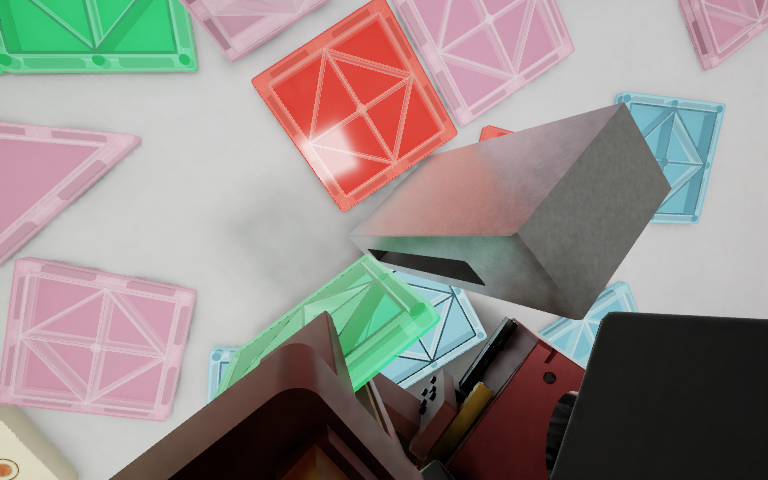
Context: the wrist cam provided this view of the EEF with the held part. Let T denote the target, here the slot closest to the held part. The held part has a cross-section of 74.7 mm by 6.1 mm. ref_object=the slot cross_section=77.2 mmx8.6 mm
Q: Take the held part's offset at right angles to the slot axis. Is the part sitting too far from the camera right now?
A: Yes

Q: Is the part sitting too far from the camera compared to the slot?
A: Yes

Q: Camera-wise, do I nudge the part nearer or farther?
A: nearer

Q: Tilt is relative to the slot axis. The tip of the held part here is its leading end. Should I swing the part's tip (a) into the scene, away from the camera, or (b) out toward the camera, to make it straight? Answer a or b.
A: a

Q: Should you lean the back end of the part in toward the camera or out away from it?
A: toward

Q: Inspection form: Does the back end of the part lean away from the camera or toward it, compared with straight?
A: The back end leans 5° away from the camera.

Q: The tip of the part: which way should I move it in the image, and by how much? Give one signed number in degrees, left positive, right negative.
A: 10°

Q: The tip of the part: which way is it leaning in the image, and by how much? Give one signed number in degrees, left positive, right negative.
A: -10°

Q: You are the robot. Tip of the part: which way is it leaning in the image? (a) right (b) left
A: a
